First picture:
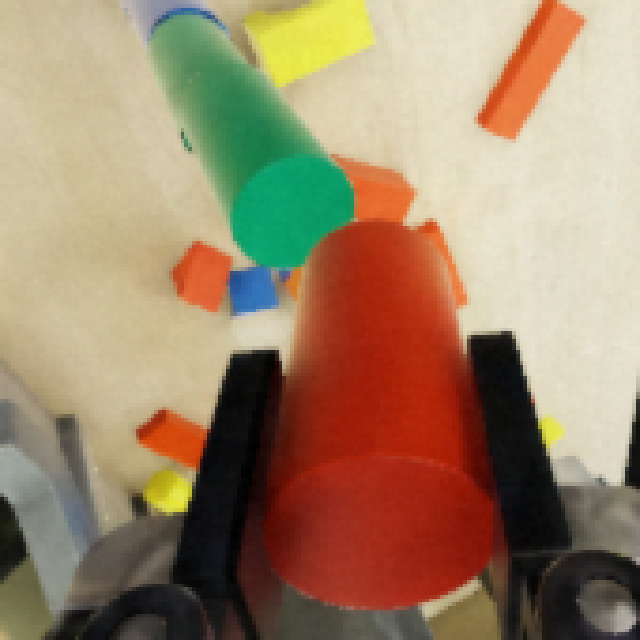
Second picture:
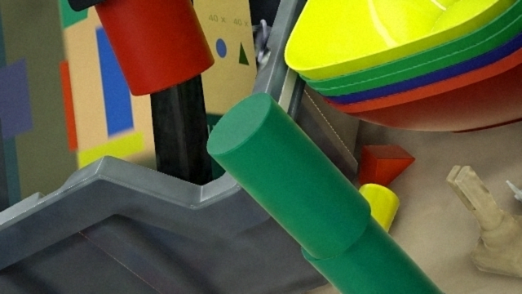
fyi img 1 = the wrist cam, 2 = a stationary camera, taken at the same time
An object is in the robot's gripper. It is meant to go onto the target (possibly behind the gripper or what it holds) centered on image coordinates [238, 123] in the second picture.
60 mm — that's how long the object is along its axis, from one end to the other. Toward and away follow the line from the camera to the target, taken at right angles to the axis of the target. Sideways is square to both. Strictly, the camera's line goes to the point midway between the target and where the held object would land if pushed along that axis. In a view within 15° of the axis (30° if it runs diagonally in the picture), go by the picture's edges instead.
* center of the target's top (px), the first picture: [296, 216]
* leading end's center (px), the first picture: [375, 285]
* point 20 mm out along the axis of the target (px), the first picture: [327, 266]
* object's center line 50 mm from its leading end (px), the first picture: [380, 481]
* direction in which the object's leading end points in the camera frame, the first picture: [-0.04, -0.55, 0.84]
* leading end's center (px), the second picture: [173, 78]
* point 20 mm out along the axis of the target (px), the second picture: [200, 84]
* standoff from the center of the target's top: 29.5 mm
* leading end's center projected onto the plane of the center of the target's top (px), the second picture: [231, 137]
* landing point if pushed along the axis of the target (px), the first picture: [324, 210]
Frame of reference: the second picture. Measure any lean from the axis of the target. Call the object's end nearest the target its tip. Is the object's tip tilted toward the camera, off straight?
Yes.
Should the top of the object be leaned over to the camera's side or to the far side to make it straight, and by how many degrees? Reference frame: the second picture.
To the camera's side, 10 degrees.
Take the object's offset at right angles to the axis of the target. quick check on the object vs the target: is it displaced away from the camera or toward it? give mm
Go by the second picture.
toward the camera, 4.3 mm
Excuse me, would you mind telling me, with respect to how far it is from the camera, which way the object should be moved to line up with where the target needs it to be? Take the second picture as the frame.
Farther from the camera
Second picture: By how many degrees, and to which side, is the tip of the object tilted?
22° to the left
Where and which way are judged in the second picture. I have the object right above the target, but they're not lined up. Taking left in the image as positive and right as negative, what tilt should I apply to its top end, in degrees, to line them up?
22°
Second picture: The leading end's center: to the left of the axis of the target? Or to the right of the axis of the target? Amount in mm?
left, 5.1 mm
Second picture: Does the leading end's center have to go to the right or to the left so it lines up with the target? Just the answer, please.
right
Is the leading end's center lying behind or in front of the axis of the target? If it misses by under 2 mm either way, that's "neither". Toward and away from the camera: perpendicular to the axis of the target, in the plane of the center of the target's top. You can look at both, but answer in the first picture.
behind
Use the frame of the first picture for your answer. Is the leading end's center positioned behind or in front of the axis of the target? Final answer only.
behind
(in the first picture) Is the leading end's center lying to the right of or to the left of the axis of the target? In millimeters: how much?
right, 6.0 mm
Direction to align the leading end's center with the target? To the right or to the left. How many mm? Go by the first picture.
left, 6.0 mm
